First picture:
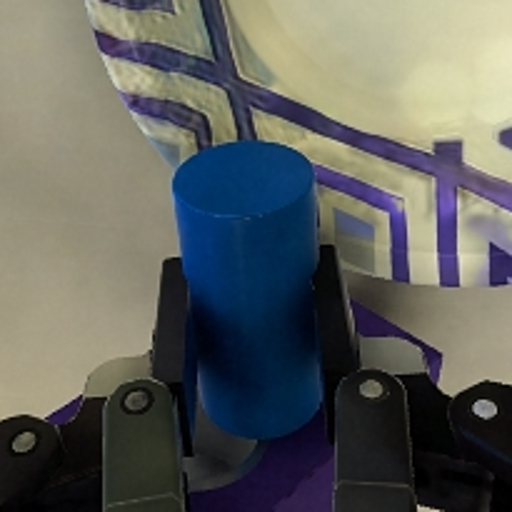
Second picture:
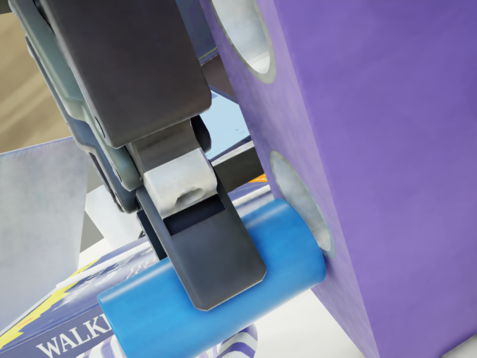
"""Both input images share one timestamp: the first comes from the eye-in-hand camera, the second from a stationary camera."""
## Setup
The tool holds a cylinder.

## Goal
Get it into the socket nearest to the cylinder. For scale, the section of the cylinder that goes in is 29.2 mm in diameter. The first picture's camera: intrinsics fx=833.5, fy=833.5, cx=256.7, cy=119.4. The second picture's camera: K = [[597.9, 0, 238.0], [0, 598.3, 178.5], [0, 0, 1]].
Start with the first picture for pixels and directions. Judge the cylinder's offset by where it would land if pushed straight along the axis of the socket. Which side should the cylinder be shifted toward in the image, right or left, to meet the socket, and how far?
Left, 15 mm

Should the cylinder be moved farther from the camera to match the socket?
No

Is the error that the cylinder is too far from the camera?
Yes

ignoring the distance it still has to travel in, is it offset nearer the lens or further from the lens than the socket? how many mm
further from the lens, 8 mm

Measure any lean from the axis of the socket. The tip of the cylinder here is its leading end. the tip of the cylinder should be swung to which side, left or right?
left
